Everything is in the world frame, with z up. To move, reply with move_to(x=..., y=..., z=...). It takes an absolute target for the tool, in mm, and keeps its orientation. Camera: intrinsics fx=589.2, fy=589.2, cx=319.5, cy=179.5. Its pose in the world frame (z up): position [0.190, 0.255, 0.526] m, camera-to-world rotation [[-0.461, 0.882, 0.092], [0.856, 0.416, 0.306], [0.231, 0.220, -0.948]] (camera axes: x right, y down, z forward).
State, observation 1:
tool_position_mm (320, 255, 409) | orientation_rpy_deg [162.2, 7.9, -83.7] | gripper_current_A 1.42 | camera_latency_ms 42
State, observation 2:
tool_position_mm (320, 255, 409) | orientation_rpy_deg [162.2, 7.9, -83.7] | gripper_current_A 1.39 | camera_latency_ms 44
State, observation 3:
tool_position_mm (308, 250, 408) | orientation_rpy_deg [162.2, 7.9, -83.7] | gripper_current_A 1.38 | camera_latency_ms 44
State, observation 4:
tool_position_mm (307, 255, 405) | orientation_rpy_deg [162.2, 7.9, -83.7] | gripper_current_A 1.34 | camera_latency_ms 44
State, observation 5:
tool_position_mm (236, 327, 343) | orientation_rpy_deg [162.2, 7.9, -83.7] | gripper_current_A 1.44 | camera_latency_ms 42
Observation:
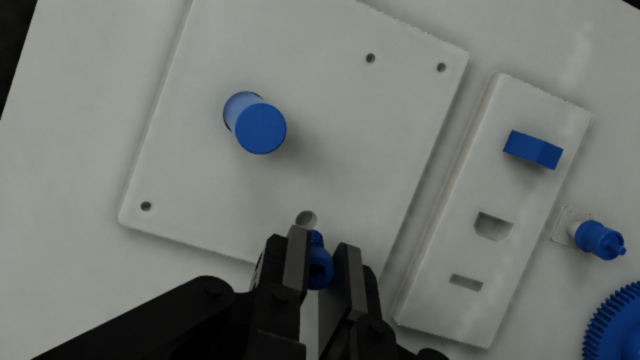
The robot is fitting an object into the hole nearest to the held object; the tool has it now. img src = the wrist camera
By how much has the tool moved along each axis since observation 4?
(-71, 72, -62)

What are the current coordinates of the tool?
(236, 327, 343)
